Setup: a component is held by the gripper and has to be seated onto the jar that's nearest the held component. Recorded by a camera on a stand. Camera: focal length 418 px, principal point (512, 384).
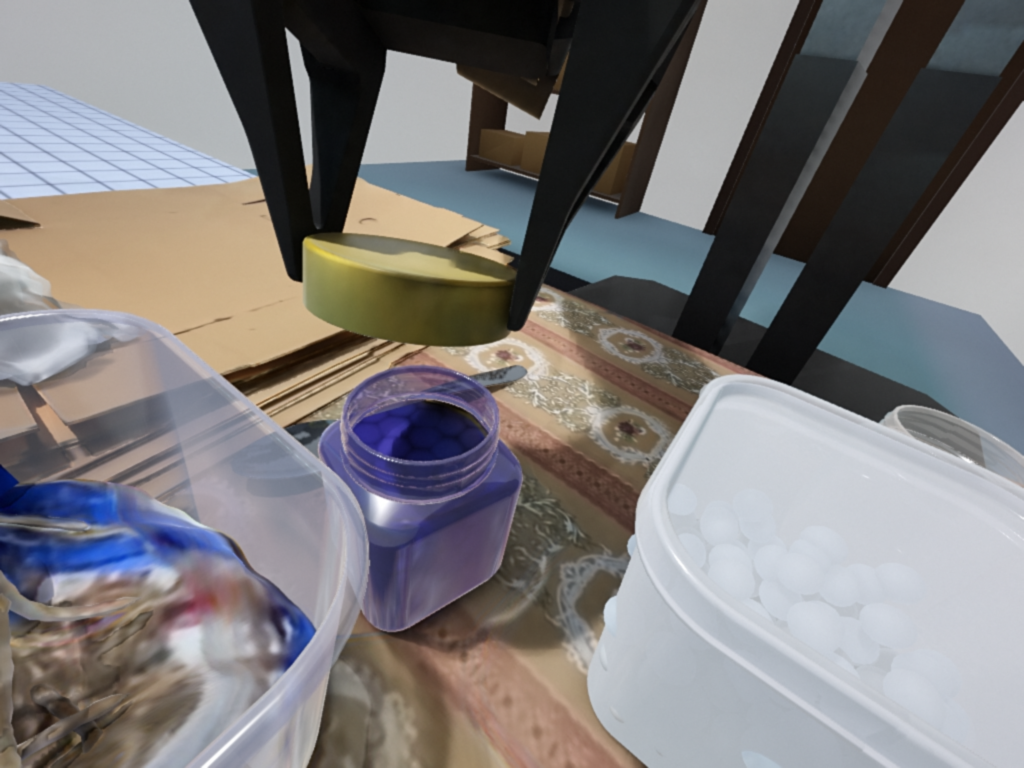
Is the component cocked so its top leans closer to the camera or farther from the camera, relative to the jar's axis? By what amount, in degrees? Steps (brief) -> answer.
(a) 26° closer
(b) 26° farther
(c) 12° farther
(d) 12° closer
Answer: Bottom at (414, 310)
10 mm back along its center line: (418, 275)
If it were straight, that would be at (414, 277)
The difference has a component of 2.9 px farther from the camera
At about 1.46 px/mm, that's 2.9 / 1.46 = 2.0 mm
Its top leans asin(2.0 / 10) = 12° that way, so its bottom points closer to the camera
=> c
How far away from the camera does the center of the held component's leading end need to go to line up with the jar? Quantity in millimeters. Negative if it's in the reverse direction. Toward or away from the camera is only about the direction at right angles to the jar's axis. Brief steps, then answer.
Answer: Bottom at (414, 310), jar at (424, 407)
Gap along the axis ≈ 36.5 mm
Pushed straight on, it lands at (411, 407)
Its miss has a component of 0.5 px closer to the camera
Scale that way ≈ 1.91 px/mm
Offset = 0.5 / 1.91 = 0.3 mm
=> 0.3
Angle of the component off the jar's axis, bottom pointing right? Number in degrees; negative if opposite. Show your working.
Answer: Bottom at (414, 310)
10 mm back along its center line: (418, 275)
If it were straight, that would be at (414, 277)
The difference has a component of 2.9 px right
At about 3.75 px/mm, that's 2.9 / 3.75 = 0.8 mm
Its top leans asin(0.8 / 10) = 5° that way, so its bottom points left
=> -5
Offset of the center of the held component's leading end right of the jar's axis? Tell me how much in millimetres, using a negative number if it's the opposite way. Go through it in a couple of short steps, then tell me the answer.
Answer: Bottom at (414, 310), jar at (424, 407)
Gap along the axis ≈ 36.5 mm
Pushed straight on, it lands at (411, 407)
Its miss has a component of 12.5 px left
Scale that way ≈ 3.03 px/mm
Offset = 12.5 / 3.03 = 4.1 mm
=> -4.1
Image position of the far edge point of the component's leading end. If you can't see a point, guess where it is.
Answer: (414, 287)
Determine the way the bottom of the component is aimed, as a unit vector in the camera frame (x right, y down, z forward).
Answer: [-0.20, 0.90, 0.39]
